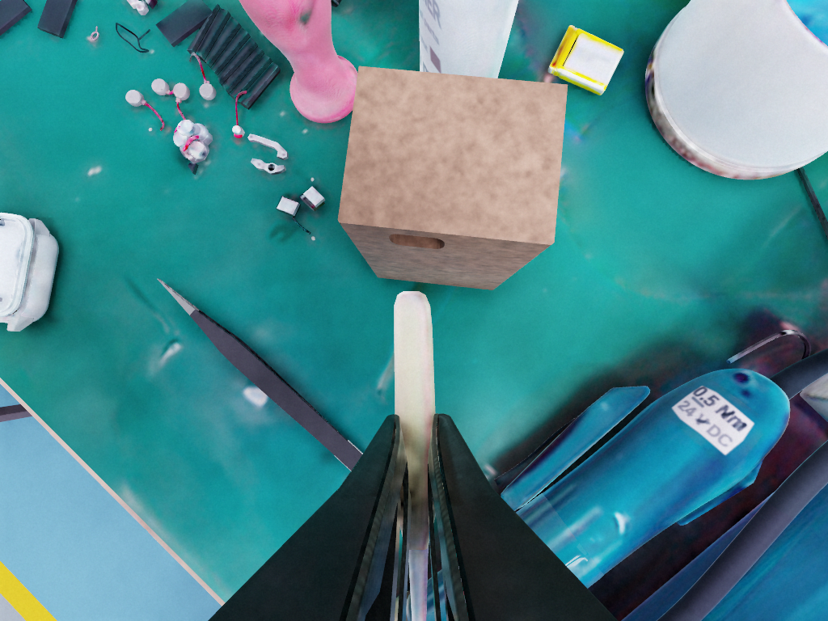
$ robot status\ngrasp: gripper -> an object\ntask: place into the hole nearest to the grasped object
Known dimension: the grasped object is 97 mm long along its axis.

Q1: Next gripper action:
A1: Tilt the object's back end 7.6° left, pivoting on its leading end. Then slide it straight in.
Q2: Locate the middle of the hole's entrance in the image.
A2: (416, 241)
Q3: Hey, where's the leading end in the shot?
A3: (411, 291)
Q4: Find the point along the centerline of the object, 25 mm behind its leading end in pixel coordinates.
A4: (413, 384)
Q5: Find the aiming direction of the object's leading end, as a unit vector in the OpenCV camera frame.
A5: [-0.02, -1.00, 0.07]
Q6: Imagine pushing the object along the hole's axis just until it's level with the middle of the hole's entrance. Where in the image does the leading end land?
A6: (417, 242)
